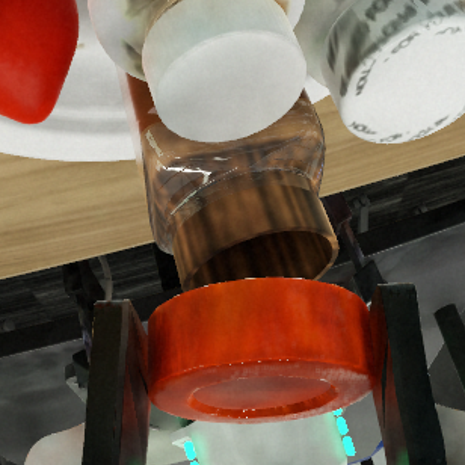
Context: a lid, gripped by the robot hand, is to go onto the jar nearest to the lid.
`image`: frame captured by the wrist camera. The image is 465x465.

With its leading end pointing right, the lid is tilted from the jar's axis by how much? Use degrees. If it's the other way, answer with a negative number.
13
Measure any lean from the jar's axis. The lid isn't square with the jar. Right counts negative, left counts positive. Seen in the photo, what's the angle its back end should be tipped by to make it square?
-13°
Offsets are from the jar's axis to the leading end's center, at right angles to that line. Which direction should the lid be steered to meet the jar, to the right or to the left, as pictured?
It should be steered to the right.
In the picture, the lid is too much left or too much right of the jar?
Too much left
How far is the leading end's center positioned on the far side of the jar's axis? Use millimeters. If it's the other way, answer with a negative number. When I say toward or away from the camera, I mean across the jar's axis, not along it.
-12.1
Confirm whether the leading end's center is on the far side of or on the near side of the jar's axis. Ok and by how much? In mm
Near side, 12.1 mm
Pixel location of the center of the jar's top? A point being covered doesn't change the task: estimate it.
(262,273)
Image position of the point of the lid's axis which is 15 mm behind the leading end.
(262,397)
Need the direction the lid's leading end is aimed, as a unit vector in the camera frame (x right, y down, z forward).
[-0.02, -0.78, 0.62]
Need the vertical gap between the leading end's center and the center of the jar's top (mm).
16.6 mm
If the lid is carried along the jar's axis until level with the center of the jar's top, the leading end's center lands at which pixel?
(236,256)
